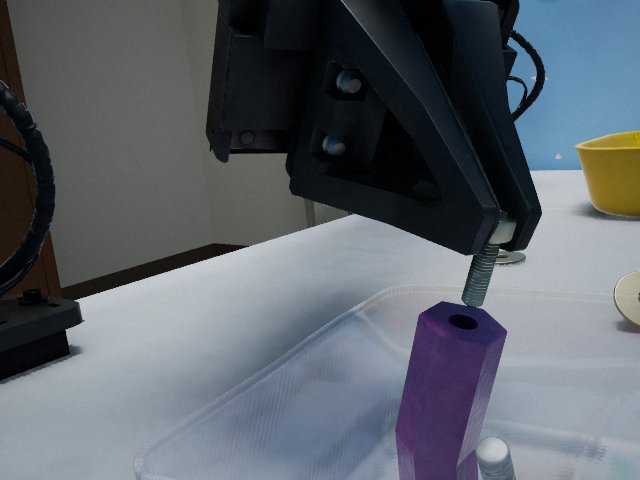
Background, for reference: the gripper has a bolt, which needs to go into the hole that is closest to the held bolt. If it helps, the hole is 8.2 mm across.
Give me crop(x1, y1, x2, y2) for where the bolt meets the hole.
crop(390, 220, 530, 360)
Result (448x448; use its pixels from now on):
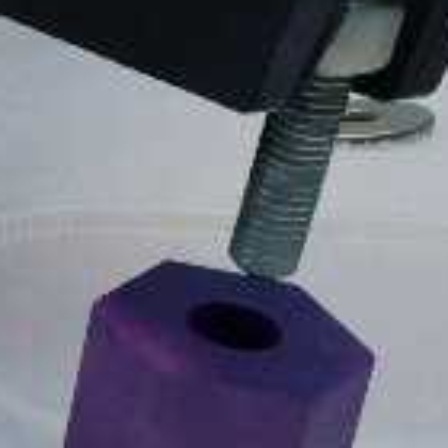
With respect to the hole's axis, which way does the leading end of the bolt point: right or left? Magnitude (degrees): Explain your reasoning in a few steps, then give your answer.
Leading end at (260, 264)
10 mm back along its center line: (290, 163)
If it were straight, that would be at (286, 158)
The difference has a component of 5.0 px right
At about 12.5 px/mm, that's 5.0 / 12.5 = 0.4 mm
Its back end leans asin(0.4 / 10) = 2° that way, so its leading end points left
So: 2 degrees left
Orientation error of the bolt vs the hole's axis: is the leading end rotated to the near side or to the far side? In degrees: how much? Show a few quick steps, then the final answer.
Leading end at (260, 264)
10 mm back along its center line: (290, 163)
If it were straight, that would be at (286, 158)
The difference has a component of 3.6 px to the near side
At about 4.72 px/mm, that's 3.6 / 4.72 = 0.8 mm
Its back end leans asin(0.8 / 10) = 5° that way, so its leading end points to the far side
So: 5 degrees to the far side
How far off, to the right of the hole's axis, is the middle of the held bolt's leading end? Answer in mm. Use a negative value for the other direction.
1.0
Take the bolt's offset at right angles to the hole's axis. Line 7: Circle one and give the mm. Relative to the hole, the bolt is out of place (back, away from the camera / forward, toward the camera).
Forward, toward the camera, 1.7 mm
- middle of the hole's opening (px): (234, 326)
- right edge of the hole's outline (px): (282, 338)
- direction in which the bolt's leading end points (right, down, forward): [-0.14, 0.88, 0.46]
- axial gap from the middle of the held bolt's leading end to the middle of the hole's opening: 7.1 mm
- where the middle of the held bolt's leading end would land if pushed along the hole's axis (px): (243, 337)
